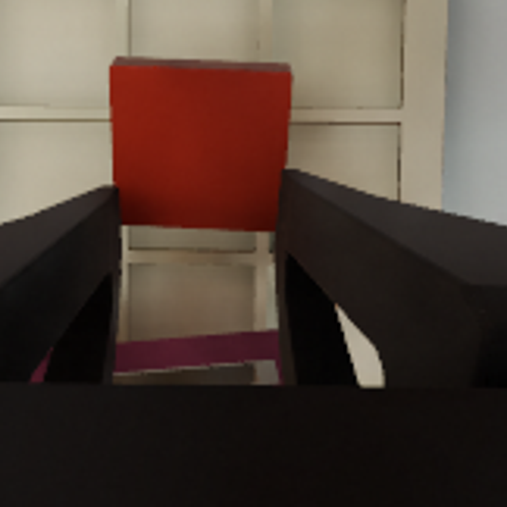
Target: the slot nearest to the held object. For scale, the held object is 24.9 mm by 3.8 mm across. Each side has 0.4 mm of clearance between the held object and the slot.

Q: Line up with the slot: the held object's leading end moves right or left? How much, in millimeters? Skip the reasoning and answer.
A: left, 5.3 mm
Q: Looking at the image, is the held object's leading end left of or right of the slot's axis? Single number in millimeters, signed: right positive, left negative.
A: 5.3
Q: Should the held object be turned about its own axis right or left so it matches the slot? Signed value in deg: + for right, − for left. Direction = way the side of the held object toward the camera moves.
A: 9
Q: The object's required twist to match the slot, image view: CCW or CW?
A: CCW
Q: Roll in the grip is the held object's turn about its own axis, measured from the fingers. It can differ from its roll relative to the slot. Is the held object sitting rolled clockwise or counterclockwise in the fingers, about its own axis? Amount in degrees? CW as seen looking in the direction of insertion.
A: clockwise, 4°
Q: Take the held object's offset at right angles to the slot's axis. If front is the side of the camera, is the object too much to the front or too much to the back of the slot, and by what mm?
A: Too much to the back, 10.9 mm.
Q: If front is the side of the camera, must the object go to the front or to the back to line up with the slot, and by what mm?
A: To the front, 10.9 mm.
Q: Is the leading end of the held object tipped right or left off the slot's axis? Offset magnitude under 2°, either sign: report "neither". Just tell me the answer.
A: left
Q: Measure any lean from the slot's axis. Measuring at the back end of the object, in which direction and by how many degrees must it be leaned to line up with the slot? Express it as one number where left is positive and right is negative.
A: +3°
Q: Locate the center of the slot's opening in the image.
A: [173, 380]
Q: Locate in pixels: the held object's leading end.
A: [198, 223]
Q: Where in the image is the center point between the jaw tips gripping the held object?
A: [198, 217]
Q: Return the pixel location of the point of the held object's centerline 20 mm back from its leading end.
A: [200, 97]
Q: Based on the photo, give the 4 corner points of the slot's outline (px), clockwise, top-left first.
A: [89, 377], [254, 363], [258, 382], [88, 398]
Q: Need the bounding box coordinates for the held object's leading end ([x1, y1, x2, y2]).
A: [114, 213, 281, 233]
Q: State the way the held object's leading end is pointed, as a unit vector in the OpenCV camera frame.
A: [-0.02, 0.86, 0.51]
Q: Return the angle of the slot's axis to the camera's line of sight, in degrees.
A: 49°
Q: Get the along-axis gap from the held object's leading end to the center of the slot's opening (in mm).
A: 21.2 mm
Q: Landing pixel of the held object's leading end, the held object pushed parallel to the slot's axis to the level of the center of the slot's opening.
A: [203, 334]
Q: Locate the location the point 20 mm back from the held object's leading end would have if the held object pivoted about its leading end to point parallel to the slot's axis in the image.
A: [192, 98]
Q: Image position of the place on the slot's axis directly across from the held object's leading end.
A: [164, 264]
